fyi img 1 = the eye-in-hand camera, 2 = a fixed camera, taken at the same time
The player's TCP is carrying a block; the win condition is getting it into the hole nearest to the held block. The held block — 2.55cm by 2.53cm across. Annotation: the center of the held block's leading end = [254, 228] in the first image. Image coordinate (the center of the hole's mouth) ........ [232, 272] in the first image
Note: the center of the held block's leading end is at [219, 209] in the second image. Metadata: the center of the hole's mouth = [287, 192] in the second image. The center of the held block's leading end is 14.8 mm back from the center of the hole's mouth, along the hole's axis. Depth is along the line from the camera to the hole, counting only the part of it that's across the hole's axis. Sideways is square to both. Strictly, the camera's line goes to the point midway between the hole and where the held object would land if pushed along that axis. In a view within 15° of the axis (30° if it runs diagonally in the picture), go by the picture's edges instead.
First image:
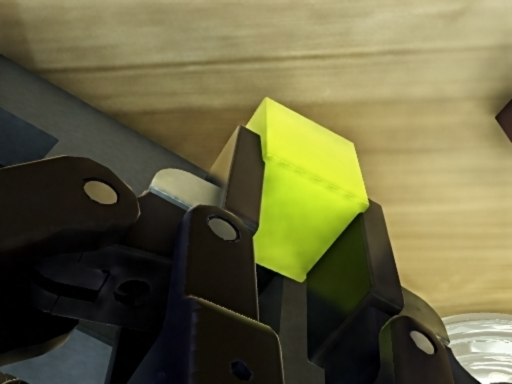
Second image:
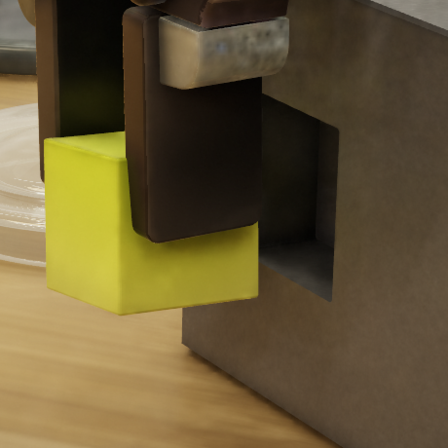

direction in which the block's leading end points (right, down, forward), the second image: [0.86, -0.10, 0.50]
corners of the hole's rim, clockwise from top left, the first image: [191, 212], [284, 264], [278, 341], [166, 283]
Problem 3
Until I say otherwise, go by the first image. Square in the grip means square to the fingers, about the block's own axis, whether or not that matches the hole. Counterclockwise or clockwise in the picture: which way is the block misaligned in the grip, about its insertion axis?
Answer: counterclockwise
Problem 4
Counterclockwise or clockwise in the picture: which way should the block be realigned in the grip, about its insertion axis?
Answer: clockwise
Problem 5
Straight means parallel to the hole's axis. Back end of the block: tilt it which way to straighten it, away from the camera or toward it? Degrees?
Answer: Away from the camera, 2°
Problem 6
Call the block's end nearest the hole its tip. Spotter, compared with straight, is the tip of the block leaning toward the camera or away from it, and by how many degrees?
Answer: Away from the camera, 2°
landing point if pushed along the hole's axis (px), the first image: [224, 267]
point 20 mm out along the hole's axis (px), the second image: [185, 208]
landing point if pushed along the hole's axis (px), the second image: [294, 198]
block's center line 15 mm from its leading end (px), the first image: [287, 184]
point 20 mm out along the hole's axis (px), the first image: [273, 218]
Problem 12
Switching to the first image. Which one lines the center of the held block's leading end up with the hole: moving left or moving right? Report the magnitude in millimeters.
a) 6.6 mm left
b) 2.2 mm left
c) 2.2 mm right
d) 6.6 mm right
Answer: c
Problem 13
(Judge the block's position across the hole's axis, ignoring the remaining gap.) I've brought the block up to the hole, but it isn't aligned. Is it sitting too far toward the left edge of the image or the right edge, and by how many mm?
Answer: The left edge, 2.2 mm
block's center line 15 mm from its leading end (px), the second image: [141, 218]
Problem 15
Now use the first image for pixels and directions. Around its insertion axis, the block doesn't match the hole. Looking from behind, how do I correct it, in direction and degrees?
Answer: Clockwise by 7°
